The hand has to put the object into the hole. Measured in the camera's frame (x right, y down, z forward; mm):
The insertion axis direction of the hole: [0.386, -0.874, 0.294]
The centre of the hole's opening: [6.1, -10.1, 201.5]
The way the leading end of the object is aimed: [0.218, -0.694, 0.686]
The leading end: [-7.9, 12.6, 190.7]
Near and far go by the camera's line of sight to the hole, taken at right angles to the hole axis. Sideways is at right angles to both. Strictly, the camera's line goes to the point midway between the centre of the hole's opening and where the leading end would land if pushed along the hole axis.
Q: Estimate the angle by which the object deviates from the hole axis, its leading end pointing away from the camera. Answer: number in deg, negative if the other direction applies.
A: 26
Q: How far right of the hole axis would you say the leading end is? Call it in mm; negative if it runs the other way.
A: -3.7
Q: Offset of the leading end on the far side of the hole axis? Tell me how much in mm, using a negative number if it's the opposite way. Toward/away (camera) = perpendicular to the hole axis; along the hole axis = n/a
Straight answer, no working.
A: -2.5
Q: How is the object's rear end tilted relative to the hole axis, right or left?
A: Right
